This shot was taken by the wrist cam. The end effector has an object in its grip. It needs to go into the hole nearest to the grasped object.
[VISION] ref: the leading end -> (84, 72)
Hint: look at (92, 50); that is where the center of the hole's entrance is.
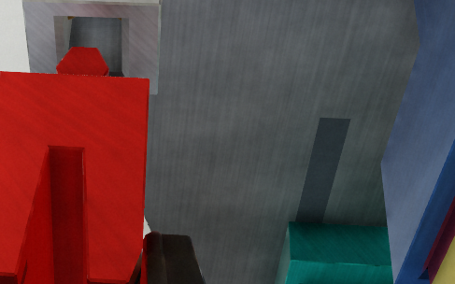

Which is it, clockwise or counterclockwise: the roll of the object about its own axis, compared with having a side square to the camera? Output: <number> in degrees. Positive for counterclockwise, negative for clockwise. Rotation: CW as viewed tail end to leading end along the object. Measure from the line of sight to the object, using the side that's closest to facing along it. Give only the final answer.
4
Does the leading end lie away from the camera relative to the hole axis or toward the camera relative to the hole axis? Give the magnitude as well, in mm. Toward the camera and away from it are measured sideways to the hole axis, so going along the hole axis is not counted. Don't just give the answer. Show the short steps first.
Leading end at (84, 72), hole at (92, 50)
Gap along the axis ≈ 2.8 mm
Pushed straight in, it lands at (86, 59)
Its miss has a component of 9.8 px away from the camera
Scale that way ≈ 4.05 px/mm
Offset = 9.8 / 4.05 = 2.4 mm
Final answer: Away, 2.4 mm
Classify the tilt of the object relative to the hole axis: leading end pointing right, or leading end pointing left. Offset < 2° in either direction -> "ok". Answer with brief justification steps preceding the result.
Leading end at (84, 72)
30 mm back along its center line: (69, 226)
If it were straight, that would be at (67, 236)
The difference has a component of 0.8 px right
At about 7.12 px/mm, that's 0.8 / 7.12 = 0.1 mm
Its tail end leans asin(0.1 / 30) = 0° that way
Final answer: ok
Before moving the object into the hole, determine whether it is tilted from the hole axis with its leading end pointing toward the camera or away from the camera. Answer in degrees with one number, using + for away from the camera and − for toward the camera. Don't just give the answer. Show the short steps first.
Leading end at (84, 72)
30 mm back along its center line: (69, 226)
If it were straight, that would be at (67, 236)
The difference has a component of 9.2 px toward the camera
At about 3.64 px/mm, that's 9.2 / 3.64 = 2.5 mm
Its tail end leans asin(2.5 / 30) = 5° that way, so its leading end points away from the camera
Final answer: 5
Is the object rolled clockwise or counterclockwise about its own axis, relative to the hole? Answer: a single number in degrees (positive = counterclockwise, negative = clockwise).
-1
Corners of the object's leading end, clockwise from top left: (67, 45), (102, 46), (101, 99), (68, 97)
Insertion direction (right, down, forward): [0.11, -0.79, 0.61]
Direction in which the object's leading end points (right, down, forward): [0.10, -0.73, 0.67]
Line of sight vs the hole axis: 50°
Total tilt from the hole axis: 5°
